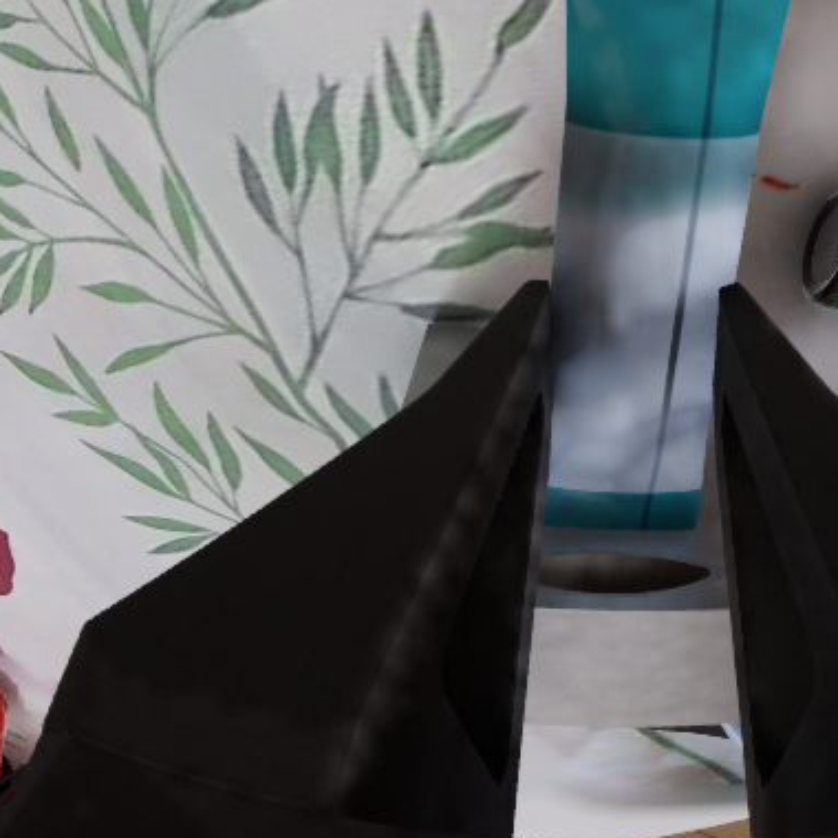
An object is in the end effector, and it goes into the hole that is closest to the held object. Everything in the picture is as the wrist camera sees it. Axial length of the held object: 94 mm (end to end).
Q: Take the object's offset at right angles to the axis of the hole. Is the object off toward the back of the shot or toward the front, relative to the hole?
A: Toward the back

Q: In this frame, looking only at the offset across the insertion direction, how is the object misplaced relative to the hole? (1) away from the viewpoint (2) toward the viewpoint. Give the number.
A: 1

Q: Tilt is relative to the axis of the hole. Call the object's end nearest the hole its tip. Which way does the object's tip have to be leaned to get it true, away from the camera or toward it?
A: Toward
